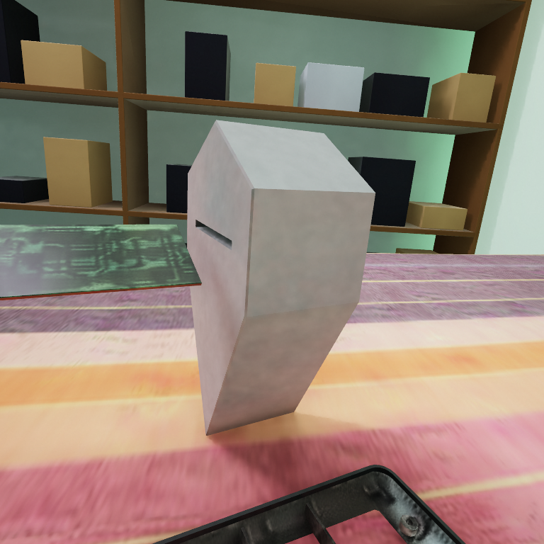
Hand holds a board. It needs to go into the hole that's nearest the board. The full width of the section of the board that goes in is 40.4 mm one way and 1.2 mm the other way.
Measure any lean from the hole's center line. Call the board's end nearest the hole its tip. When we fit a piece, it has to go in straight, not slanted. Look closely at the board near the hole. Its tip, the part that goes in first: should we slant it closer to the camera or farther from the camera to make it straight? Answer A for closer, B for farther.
B

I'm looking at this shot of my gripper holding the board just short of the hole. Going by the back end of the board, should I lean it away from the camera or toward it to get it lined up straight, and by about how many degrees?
Toward the camera, 2°

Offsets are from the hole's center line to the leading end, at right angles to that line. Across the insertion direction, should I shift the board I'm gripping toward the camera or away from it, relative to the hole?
I should shift it away from the camera.

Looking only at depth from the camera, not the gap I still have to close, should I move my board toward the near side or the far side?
Toward the far side.

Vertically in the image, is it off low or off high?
Low
